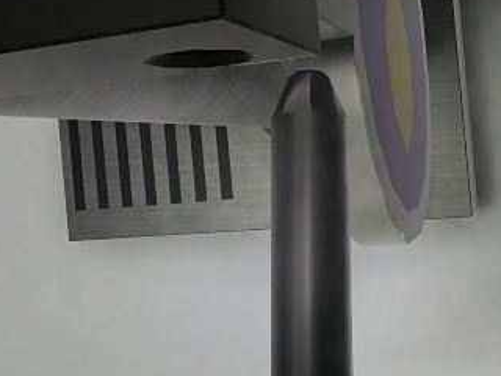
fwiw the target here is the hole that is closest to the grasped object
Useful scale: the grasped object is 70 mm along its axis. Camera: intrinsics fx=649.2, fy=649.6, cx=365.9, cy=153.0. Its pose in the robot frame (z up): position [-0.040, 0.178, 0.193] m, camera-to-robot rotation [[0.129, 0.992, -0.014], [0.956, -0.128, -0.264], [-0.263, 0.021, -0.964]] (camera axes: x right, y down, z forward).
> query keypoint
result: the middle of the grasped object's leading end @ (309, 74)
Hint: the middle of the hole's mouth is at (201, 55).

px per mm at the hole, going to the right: 11.7
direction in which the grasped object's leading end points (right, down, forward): [-0.03, -0.98, 0.17]
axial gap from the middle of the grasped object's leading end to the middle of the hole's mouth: 2.6 mm
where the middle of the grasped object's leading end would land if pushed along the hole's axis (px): (306, 43)

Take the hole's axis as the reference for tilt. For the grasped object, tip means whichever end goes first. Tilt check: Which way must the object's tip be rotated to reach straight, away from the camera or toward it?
The tip must be rotated 9.2° toward the camera.

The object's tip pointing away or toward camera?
away

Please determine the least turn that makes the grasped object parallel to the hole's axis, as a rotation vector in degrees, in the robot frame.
[0, 10, 1]

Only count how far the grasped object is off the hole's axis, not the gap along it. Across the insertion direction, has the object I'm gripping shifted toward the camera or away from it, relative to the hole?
It has shifted toward the camera.

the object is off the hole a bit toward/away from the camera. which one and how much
toward, 2.4 mm

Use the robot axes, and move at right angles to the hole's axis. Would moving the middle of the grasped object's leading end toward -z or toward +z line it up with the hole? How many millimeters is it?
1.6 mm +z
